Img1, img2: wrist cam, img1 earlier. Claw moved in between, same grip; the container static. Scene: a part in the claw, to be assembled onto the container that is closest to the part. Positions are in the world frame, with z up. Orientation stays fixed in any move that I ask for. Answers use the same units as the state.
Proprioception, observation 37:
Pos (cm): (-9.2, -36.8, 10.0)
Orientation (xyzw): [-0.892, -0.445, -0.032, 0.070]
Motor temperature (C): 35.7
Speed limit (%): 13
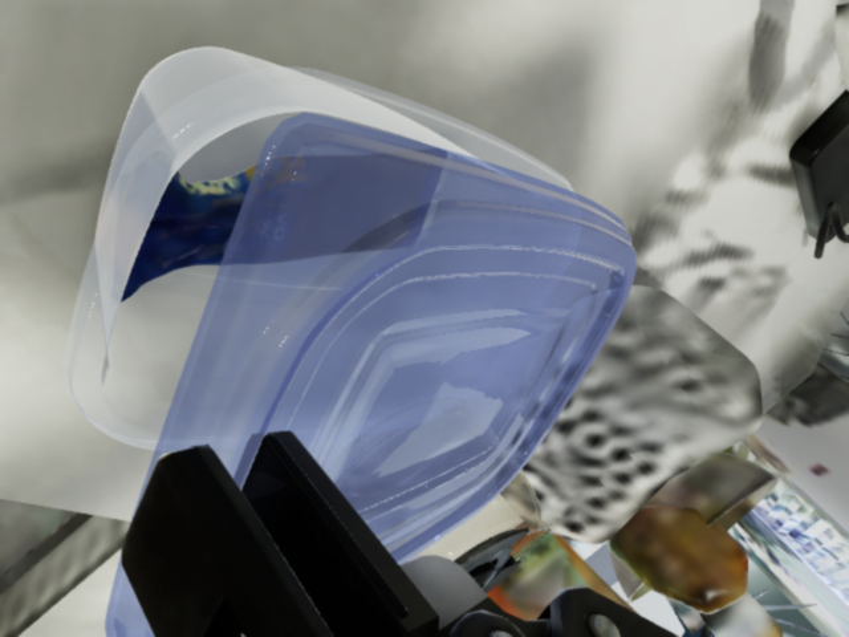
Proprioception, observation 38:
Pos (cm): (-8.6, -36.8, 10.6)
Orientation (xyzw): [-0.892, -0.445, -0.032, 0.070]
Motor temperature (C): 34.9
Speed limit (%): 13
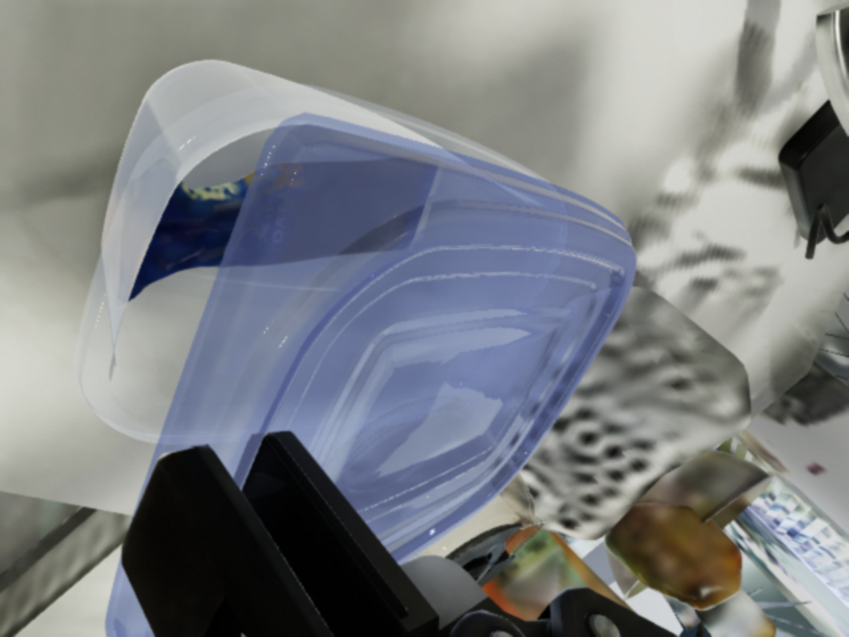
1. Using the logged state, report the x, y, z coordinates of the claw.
(-8.6, -36.8, 10.6)

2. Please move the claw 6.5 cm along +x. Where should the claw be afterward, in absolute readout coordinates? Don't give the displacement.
(-2.1, -36.8, 10.6)
